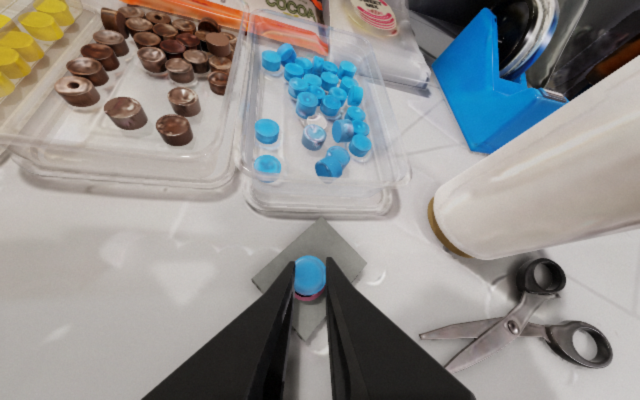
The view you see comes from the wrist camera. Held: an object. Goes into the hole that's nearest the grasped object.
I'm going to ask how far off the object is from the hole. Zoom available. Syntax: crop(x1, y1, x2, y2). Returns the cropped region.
crop(270, 230, 370, 330)
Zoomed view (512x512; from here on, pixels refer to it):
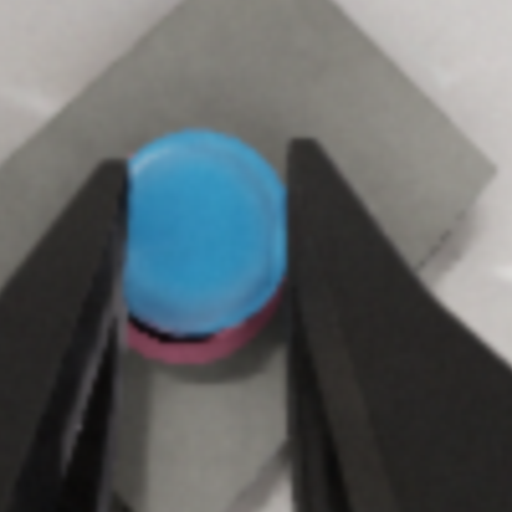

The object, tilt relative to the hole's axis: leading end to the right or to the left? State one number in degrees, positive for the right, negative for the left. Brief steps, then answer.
Leading end at (189, 241)
10 mm back along its center line: (197, 229)
If it were straight, that would be at (208, 229)
The difference has a component of 11.2 px to the left
At about 9.55 px/mm, that's 11.2 / 9.55 = 1.2 mm
Its rear end leans asin(1.2 / 10) = 7° that way, so its leading end points to the right
Answer: 7

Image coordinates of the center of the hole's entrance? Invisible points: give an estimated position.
(188, 247)

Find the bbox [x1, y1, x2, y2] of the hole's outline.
[99, 155, 274, 344]

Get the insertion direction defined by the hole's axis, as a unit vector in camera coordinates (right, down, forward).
[-0.26, 0.44, 0.86]

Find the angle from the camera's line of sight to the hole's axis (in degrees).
13°

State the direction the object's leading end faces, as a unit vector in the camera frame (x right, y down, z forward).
[-0.14, 0.45, 0.88]

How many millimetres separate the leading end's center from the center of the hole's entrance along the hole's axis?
Can't tell exactly when looking along the axis: about 0 to 13 mm. A look from the side would help.

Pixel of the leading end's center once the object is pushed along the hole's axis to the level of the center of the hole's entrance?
(183, 244)
